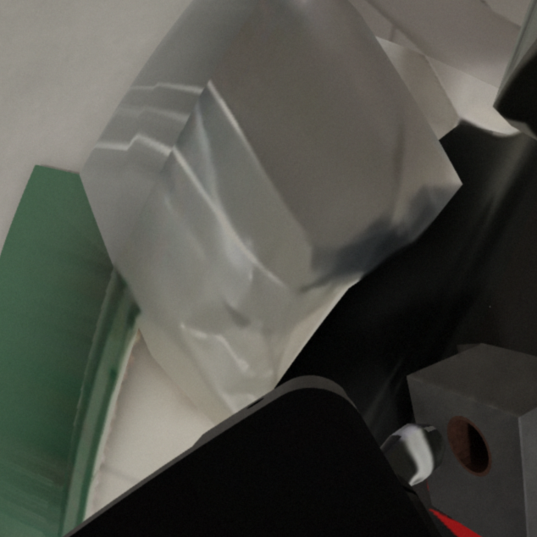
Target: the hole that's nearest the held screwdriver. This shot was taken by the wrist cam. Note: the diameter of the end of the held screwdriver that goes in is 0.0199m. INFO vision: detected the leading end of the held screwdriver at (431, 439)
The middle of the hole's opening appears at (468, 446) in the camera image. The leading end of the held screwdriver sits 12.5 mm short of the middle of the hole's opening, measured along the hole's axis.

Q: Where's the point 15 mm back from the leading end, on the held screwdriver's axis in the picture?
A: (403, 460)

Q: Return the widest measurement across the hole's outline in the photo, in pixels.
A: 58 px

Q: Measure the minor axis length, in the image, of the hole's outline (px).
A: 31 px

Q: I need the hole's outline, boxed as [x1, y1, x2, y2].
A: [449, 419, 488, 472]

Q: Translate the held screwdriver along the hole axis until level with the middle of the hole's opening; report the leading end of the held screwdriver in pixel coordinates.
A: (456, 426)

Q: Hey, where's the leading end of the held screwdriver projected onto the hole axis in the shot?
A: (443, 460)

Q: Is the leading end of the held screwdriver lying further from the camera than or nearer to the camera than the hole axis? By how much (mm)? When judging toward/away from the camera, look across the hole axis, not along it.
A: Further, 1 mm

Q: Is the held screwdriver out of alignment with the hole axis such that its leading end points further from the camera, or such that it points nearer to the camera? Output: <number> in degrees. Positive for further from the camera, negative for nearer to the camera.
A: 6

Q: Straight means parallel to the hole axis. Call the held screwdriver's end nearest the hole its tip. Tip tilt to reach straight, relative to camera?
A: 6° toward the camera.

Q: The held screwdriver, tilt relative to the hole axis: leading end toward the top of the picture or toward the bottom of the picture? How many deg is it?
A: Up, 9°

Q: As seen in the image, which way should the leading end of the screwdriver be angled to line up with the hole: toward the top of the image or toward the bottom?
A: bottom
